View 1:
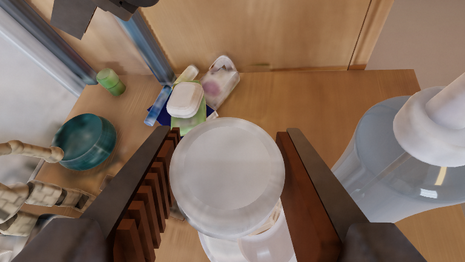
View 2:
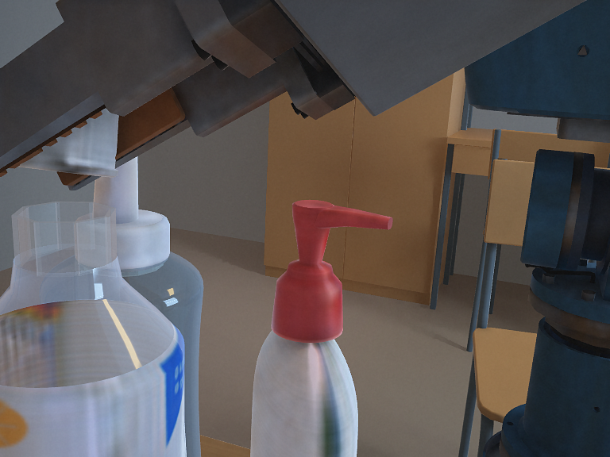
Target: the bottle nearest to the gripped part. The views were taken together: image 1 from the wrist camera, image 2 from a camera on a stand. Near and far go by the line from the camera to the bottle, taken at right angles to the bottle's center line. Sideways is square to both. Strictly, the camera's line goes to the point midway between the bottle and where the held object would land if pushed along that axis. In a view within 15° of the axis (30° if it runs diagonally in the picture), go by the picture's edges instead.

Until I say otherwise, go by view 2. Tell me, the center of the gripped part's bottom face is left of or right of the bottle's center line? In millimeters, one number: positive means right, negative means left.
-2.6
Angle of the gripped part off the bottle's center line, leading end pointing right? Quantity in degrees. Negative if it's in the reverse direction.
-7.9
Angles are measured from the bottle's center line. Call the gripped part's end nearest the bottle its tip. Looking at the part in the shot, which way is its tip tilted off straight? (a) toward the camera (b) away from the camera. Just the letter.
a
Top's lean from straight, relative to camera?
9.3° away from the camera.
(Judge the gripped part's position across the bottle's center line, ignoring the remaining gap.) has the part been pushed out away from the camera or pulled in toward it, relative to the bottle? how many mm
pulled in toward the camera, 3.3 mm
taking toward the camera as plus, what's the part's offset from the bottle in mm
+3.3 mm
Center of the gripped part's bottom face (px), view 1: (226, 183)
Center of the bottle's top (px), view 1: (245, 193)
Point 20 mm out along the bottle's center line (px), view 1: (235, 174)
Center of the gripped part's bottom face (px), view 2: (52, 170)
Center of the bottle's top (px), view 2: (65, 211)
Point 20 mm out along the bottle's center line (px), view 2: (61, 131)
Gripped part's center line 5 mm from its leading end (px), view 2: (54, 149)
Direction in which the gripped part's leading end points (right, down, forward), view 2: [-0.12, 0.99, 0.05]
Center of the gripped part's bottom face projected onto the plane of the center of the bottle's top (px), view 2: (54, 215)
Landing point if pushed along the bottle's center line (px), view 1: (233, 193)
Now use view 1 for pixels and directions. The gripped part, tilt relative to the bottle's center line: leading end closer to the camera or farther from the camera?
Farther
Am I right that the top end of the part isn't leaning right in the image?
No
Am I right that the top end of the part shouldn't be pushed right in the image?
Yes
